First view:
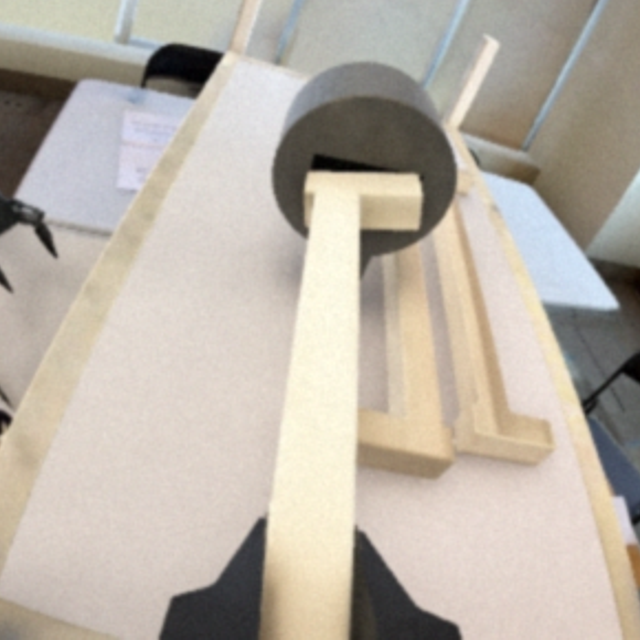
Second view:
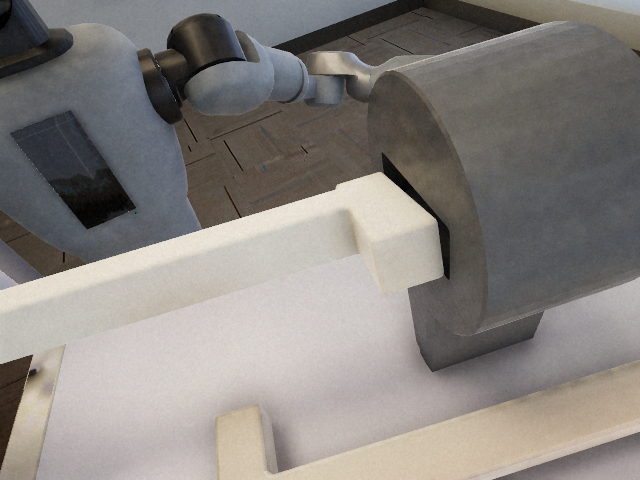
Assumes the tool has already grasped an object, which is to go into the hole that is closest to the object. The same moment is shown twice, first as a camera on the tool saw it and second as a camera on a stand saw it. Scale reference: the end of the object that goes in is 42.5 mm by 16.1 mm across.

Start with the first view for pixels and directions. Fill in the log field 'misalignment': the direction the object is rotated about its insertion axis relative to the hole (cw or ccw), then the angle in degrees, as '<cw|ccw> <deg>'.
ccw 12
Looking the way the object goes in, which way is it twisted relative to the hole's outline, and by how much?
Counterclockwise, 12°
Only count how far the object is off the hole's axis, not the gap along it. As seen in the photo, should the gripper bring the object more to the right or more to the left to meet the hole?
It should bring it more to the right.
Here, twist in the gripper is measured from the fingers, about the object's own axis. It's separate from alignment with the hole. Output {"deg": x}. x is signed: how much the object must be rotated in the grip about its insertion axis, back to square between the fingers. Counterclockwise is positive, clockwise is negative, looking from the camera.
{"deg": -10}
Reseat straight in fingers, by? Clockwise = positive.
+10°
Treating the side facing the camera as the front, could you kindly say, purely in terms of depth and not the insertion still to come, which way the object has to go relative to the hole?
Toward the front
